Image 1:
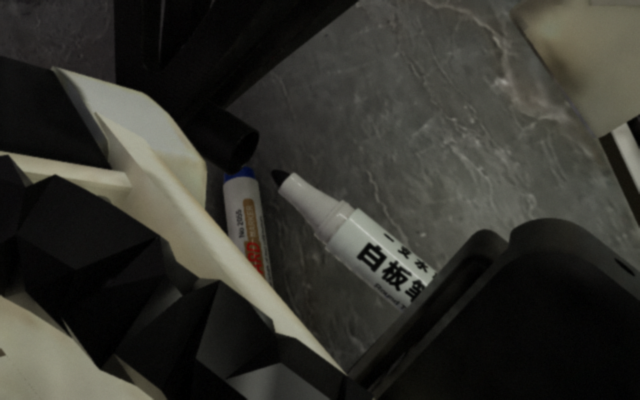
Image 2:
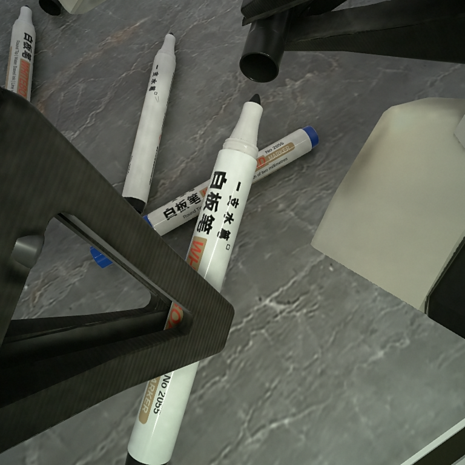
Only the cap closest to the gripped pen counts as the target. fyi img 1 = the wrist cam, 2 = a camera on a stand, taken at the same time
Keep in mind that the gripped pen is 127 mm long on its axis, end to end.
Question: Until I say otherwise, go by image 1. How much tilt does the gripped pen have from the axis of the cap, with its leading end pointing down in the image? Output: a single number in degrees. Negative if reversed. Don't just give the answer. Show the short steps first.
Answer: Leading end at (272, 170)
30 mm back along its center line: (360, 243)
If it were straight, that would be at (366, 232)
The difference has a component of 13.1 px down in the image
At about 3.91 px/mm, that's 13.1 / 3.91 = 3.4 mm
Its rear end leans asin(3.4 / 30) = 7° that way, so its leading end points up in the image
Answer: -7
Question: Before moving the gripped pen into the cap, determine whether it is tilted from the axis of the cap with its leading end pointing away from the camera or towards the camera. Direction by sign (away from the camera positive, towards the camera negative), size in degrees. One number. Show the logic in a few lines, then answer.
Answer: If it were straight, the gripped pen would be seen about 72° from end-on
It's seen about 79° from end-on
Its rear end leans 79 - 72 = 7° away from the camera, so its leading end points towards the camera
Answer: -7
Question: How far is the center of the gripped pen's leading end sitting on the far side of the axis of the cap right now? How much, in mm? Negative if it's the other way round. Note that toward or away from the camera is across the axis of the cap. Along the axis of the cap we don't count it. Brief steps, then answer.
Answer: Image 1: leading end at (272, 170), cap at (243, 153)
Image 2: leading end at (257, 94), cap at (258, 68)
Let g be the gap along the axis, d the offset away from image 1's camera, and s the offset downward in image 1
s ≈ -0.2 mm
In image 1 it looks 8.8 mm out along the axis: 0.93 g + 0.36 d = 8.8
In image 2 it looks 1.9 mm across the axis (right is positive): 0.57 d - 0.82 s = 1.9
Solving: g = 8.3 mm, d = 3.0 mm
Answer: 3.0
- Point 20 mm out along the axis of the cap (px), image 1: (305, 193)
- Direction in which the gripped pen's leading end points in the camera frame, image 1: [-0.77, -0.63, 0.11]
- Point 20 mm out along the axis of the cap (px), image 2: (245, 117)
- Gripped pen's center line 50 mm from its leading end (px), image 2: (215, 231)
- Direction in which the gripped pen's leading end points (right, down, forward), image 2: [0.28, -0.95, 0.10]
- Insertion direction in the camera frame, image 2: [0.24, -0.93, 0.26]
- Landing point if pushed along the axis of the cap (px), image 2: (262, 74)
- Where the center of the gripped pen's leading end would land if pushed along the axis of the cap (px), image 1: (247, 154)
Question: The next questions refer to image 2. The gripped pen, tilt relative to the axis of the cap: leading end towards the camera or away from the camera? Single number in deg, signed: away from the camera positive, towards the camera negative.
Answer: -9
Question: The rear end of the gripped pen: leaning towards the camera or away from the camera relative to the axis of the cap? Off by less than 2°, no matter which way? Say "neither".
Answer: Away
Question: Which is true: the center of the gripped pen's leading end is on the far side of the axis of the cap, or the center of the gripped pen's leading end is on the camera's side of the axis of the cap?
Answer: Far side
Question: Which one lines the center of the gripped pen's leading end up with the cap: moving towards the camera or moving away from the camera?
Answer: Towards
